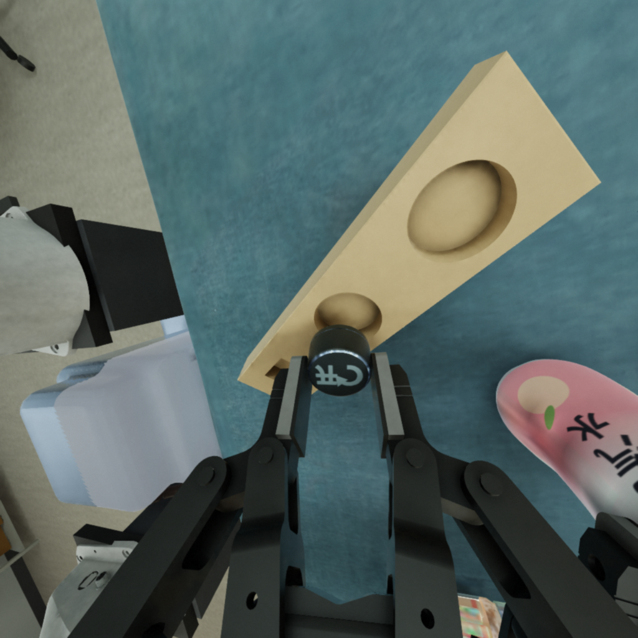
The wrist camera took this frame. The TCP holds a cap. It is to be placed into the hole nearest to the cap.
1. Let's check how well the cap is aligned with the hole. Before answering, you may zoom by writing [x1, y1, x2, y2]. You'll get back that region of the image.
[280, 240, 440, 400]
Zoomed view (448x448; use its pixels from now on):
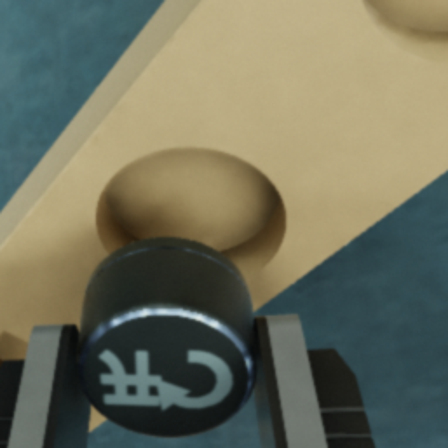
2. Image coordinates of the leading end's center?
(166, 305)
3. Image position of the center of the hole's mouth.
(189, 225)
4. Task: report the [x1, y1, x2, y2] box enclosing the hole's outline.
[95, 147, 286, 291]
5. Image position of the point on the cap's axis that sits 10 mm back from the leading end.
(166, 341)
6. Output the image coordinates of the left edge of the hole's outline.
(95, 220)
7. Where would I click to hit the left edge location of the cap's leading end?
(84, 301)
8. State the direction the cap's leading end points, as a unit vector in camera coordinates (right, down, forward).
[0.08, -0.51, 0.86]
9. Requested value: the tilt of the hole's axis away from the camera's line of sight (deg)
41
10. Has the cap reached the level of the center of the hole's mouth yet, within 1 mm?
No
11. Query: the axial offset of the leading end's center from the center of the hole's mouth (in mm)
14.2
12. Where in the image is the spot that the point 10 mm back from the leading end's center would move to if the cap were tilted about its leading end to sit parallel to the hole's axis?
(163, 348)
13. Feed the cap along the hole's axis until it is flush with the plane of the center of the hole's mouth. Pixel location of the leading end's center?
(170, 253)
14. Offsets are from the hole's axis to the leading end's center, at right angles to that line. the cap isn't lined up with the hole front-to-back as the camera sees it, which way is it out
back, away from the camera
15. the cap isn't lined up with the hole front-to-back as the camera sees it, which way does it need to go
forward, toward the camera
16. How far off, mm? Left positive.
3.3 mm
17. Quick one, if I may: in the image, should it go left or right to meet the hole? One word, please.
right
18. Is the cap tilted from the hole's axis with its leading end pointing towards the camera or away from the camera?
Away
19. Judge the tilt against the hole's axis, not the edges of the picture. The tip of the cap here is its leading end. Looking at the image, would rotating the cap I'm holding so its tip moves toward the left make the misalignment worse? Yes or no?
Yes
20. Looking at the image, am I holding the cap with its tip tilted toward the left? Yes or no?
Yes
